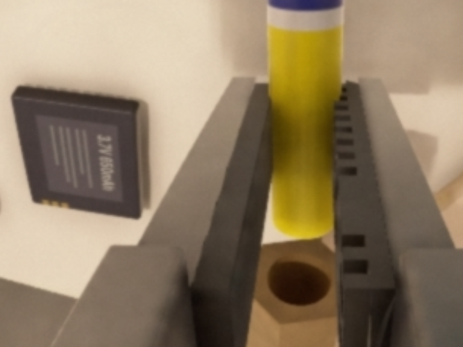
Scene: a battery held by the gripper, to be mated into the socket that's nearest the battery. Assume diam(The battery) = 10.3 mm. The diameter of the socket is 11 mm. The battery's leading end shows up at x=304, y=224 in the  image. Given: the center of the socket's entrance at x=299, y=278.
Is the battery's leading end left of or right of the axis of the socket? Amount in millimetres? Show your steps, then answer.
Leading end at x=304, y=224, socket at x=299, y=278
Gap along the axis ≈ 11.7 mm
Pushed straight in, it lands at x=301, y=268
Its miss has a component of 0.7 px right
Scale that way ≈ 5.86 px/mm
Offset = 0.7 / 5.86 = 0.1 mm
Final answer: 0.1 mm right
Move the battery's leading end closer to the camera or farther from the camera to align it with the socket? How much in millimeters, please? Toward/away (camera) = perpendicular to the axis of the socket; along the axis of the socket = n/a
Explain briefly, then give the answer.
Leading end at x=304, y=224, socket at x=299, y=278
Gap along the axis ≈ 11.7 mm
Pushed straight in, it lands at x=301, y=268
Its miss has a component of 10.4 px farther from the camera
Scale that way ≈ 4.7 px/mm
Offset = 10.4 / 4.7 = 2.2 mm
Final answer: 2.2 mm closer
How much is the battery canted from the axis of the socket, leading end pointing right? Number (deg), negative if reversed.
4
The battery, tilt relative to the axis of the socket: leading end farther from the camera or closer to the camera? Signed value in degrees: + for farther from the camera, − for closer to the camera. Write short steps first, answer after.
Leading end at x=304, y=224
30 mm back along its center line: x=305, y=39
If it were straight, that would be at x=317, y=68
The difference has a component of 36.1 px farther from the camera
At about 4.21 px/mm, that's 36.1 / 4.21 = 8.6 mm
Its tail end leans asin(8.6 / 30) = 17° that way, so its leading end points closer to the camera
Final answer: -17
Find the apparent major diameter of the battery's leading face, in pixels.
65
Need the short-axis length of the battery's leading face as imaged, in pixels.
35
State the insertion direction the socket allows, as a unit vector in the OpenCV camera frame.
[-0.07, 0.69, 0.72]
